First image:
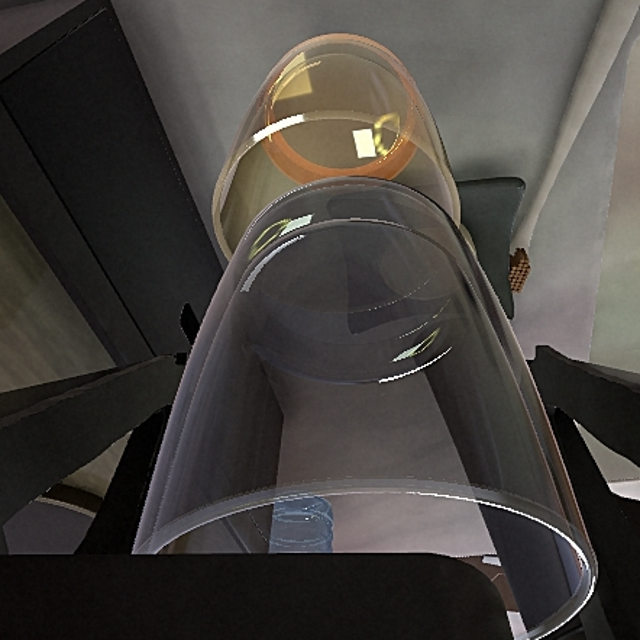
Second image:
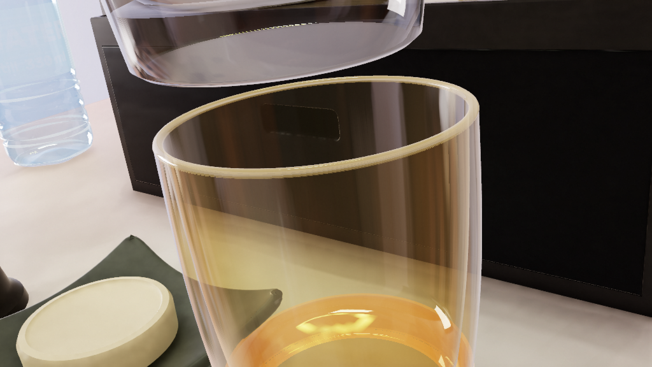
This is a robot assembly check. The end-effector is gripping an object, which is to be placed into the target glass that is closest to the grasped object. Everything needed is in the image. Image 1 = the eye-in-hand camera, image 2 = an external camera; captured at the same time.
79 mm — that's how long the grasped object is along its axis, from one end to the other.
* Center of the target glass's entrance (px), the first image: [336, 227]
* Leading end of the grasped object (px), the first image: [352, 271]
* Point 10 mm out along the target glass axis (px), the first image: [336, 248]
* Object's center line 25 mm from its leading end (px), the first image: [354, 341]
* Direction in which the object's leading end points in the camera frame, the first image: [-0.03, -0.59, 0.81]
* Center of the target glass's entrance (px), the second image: [314, 113]
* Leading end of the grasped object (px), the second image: [277, 50]
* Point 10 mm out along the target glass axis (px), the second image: [308, 68]
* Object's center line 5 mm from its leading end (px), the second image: [273, 27]
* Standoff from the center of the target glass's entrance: 15 mm
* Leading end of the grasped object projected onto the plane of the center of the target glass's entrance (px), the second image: [286, 116]
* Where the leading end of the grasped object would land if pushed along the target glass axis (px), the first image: [352, 238]
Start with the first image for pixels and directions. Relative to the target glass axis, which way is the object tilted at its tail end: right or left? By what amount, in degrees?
1 degree right
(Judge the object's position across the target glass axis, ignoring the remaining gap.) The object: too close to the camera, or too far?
Too far
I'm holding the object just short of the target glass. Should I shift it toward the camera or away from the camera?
I should shift it toward the camera.
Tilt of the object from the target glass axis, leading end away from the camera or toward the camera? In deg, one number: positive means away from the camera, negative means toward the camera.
1
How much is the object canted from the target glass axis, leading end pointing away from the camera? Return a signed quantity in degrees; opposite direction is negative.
1
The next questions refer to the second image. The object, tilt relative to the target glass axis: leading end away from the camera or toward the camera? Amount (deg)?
1 degree away
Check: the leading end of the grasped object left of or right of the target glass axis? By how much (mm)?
6 mm left
